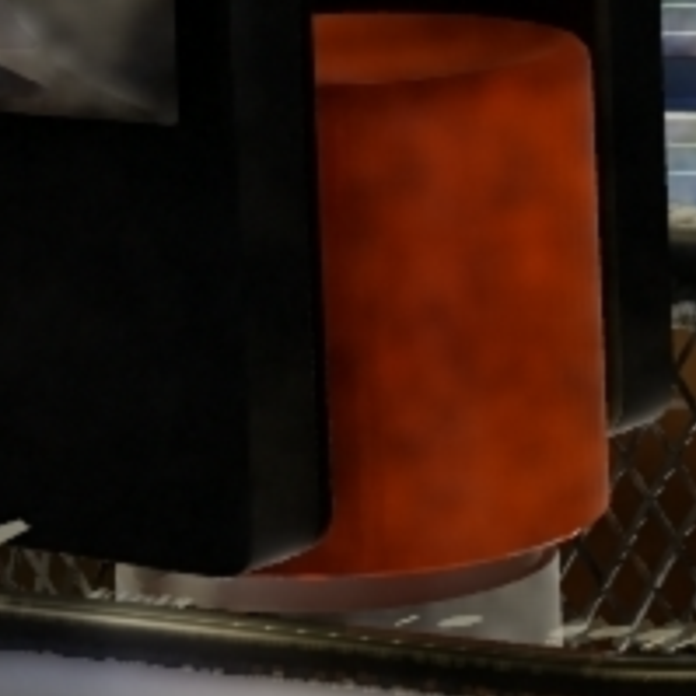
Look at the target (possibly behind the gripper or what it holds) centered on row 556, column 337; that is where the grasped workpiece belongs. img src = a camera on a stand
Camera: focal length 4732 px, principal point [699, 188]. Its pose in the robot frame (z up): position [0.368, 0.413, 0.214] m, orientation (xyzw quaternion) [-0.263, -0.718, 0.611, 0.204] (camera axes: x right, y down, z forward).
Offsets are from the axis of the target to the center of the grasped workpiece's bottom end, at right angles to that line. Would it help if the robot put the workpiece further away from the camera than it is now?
Yes
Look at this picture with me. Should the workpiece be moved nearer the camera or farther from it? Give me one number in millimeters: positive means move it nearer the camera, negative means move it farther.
-3.0 mm
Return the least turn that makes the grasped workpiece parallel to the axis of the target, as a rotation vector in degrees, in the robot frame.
[0, 0, 0]
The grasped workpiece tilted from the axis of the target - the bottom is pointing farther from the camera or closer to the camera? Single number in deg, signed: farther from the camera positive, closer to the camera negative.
1
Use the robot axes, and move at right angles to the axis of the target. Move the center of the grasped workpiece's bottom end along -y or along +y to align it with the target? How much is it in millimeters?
3.0 mm -y
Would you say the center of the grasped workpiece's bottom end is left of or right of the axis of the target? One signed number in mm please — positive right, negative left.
0.9
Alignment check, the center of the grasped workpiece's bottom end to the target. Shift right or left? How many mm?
0.9 mm left
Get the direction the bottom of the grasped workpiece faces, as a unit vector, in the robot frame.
[-0.01, -0.01, -1.00]
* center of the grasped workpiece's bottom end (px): [352, 513]
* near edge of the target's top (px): [339, 612]
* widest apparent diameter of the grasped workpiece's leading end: 515 px
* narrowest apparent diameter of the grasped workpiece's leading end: 125 px
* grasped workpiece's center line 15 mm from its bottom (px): [340, 237]
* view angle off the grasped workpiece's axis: 76 deg
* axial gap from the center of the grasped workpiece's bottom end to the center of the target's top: 3.1 mm
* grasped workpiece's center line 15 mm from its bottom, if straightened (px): [341, 236]
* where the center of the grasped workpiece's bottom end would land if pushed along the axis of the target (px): [355, 569]
